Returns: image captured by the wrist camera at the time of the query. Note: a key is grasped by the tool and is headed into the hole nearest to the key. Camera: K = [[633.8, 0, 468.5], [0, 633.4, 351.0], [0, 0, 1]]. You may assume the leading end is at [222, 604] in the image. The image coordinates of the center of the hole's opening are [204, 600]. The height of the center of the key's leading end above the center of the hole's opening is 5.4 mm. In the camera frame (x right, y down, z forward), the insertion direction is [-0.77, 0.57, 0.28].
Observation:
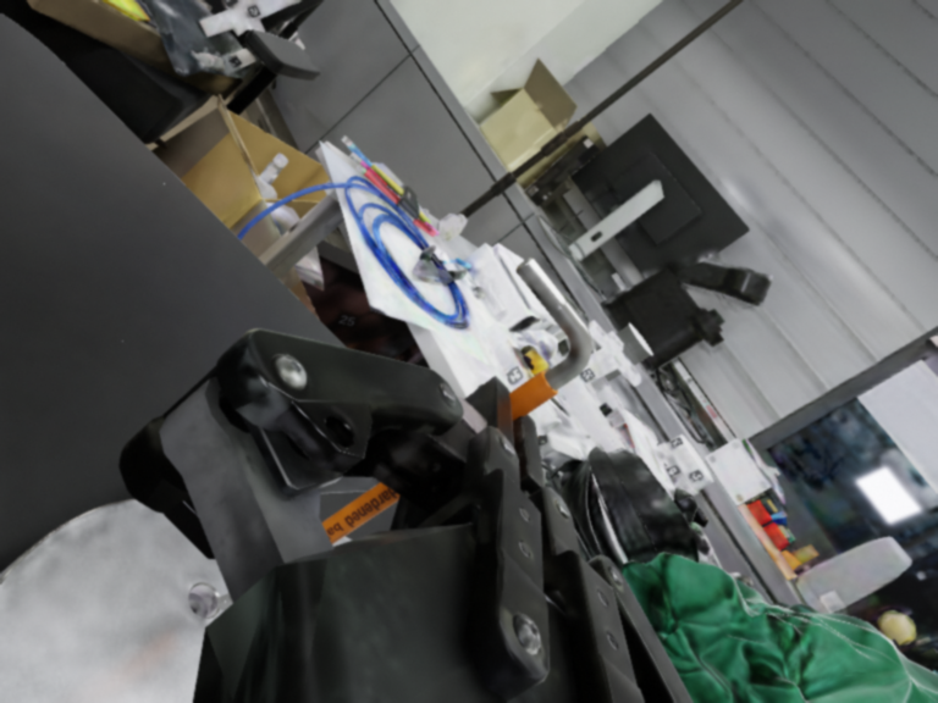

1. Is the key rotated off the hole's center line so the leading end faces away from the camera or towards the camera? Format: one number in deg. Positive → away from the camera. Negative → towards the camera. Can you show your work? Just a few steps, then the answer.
If it were straight, the key would be seen about 45° from end-on
It's seen about 43° from end-on
Its rear end leans 45 - 43 = 2° towards the camera, so its leading end points away from the camera
So: 2
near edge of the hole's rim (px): [192, 608]
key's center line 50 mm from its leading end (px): [321, 536]
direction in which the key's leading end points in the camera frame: [-0.76, 0.56, 0.32]
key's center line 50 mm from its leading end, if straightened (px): [324, 533]
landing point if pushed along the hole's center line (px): [212, 611]
